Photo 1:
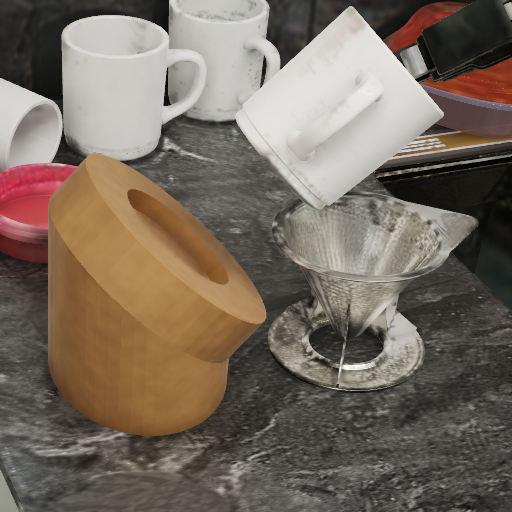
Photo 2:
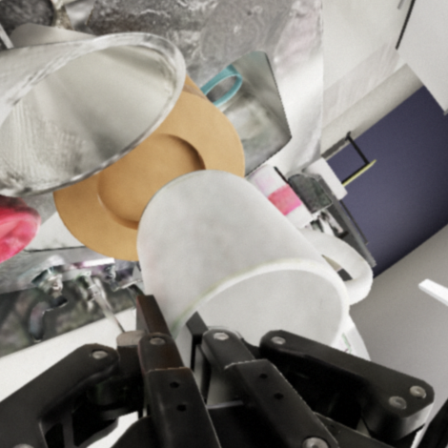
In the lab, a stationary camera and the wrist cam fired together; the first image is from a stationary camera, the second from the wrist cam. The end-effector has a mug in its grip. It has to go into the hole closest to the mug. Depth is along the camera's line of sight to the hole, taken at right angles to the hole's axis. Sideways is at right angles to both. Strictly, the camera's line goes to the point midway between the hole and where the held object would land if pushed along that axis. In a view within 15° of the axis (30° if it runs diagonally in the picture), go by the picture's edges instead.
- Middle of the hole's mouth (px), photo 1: (178, 236)
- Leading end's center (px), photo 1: (276, 163)
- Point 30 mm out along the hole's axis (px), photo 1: (212, 199)
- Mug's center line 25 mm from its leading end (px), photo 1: (309, 135)
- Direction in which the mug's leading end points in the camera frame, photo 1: [-0.75, 0.64, 0.16]
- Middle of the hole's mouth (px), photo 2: (153, 184)
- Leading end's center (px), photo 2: (201, 228)
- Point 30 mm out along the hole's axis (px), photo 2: (163, 207)
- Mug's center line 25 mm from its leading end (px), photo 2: (214, 253)
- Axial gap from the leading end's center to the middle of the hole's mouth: 0.0727 m
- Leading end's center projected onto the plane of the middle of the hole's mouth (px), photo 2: (168, 167)
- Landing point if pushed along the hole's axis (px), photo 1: (190, 254)

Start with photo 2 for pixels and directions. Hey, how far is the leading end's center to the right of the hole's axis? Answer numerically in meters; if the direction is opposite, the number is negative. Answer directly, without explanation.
0.0151

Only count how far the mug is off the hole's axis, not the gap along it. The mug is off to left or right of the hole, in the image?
Right

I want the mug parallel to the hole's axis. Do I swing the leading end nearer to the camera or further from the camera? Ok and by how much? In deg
6° nearer

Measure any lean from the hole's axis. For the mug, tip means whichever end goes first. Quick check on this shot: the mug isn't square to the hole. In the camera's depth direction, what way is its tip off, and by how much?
Away from the camera, 6°

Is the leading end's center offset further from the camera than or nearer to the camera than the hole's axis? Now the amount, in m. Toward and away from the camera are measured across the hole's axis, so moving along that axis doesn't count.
0.0072 m nearer
